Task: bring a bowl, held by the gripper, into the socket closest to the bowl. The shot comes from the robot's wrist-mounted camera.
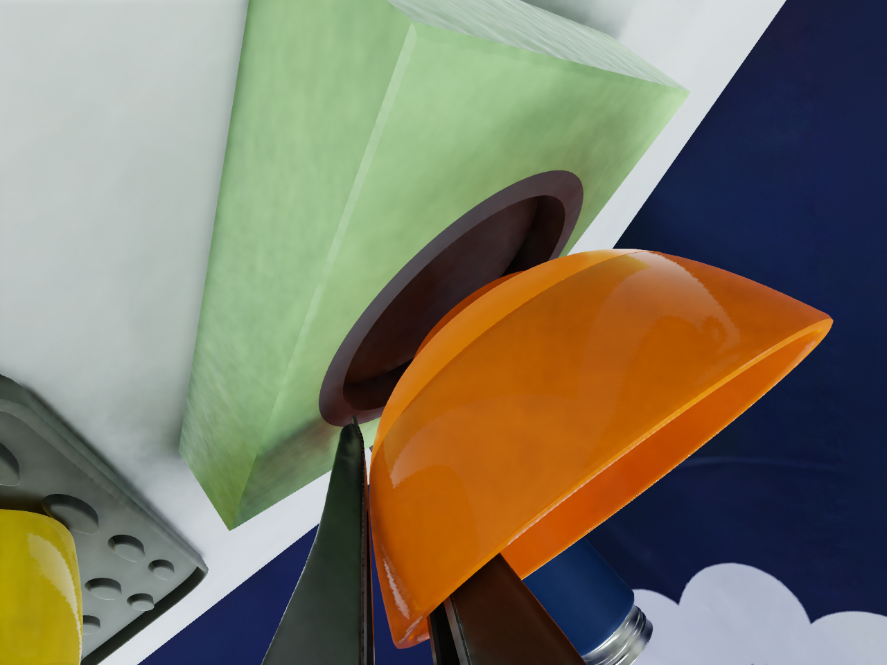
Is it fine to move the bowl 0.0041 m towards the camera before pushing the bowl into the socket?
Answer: Not yet. Tilt the bowl's tail end 5 deg right and 12 deg away from the camera, pivoting on its leading end. Then make that move, and slide it straight in.
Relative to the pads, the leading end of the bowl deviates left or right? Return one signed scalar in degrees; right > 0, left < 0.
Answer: -21
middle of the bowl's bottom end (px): (487, 338)
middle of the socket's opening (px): (461, 313)
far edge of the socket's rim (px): (484, 337)
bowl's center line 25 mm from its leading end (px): (539, 404)
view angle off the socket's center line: 72 deg
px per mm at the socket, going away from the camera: 1.0
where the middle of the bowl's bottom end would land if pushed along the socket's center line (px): (464, 315)
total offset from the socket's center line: 0.0041 m
